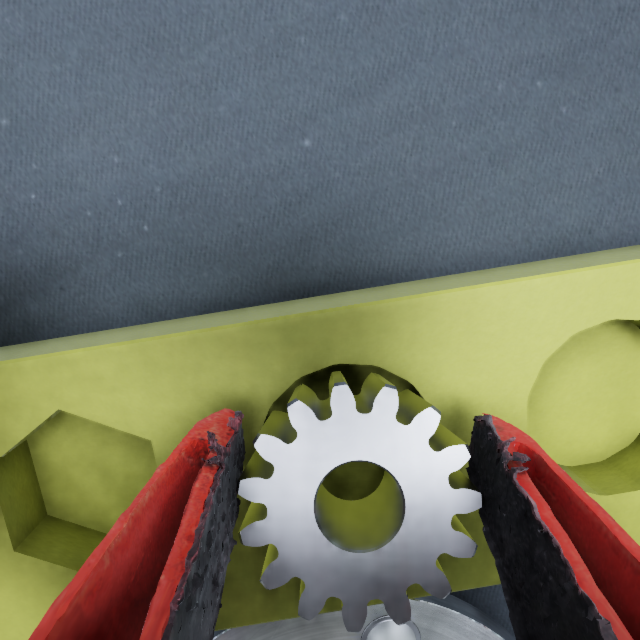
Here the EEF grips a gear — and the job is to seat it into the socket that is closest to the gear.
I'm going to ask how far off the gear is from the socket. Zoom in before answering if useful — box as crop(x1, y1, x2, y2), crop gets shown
crop(220, 220, 600, 600)
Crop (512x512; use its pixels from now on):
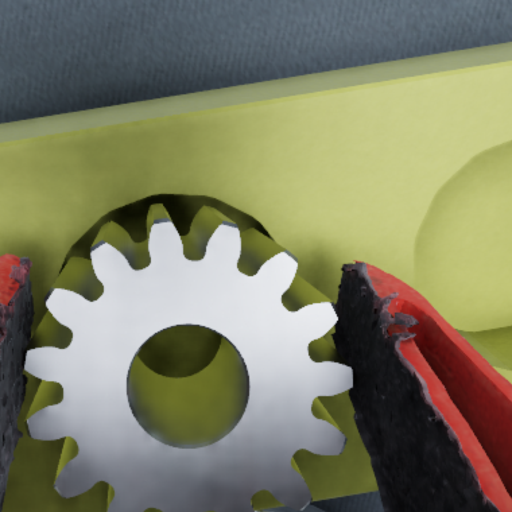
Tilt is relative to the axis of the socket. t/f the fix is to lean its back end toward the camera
false
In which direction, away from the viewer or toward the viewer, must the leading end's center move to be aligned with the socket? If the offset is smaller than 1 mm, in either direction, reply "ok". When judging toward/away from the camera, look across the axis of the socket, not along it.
ok
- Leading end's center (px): [176, 331]
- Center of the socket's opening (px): [175, 314]
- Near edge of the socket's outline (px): [150, 195]
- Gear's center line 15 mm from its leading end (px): [182, 359]
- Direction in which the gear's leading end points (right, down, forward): [0.01, 0.03, 1.00]
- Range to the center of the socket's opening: 11.8 cm
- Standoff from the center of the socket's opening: 5.2 mm
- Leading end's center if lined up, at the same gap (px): [178, 328]
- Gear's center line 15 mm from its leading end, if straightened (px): [186, 379]
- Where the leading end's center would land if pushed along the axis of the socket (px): [173, 317]
